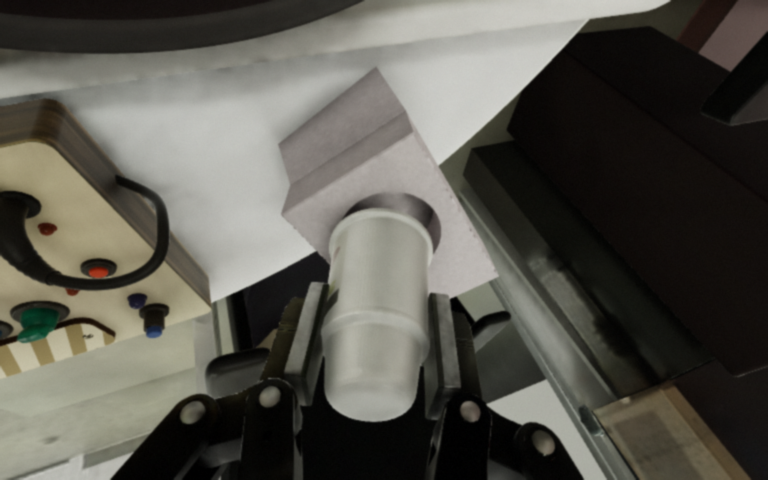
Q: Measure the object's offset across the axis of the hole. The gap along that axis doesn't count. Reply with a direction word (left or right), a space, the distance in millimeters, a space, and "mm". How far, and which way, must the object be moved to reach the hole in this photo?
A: right 5 mm

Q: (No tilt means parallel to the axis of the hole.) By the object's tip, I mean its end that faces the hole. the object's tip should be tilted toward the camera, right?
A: no

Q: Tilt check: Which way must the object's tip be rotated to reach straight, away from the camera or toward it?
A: The tip must be rotated 2.8° away from the camera.

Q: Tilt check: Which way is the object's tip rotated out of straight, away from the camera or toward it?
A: The tip is rotated 2.8° toward the camera.

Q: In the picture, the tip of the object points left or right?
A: right

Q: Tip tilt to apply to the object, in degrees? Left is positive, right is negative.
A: +6.1°

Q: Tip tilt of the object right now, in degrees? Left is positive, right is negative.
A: -6.1°

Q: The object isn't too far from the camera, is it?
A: Yes, it is.

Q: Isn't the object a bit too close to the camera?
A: No

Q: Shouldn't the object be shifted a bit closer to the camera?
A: Yes
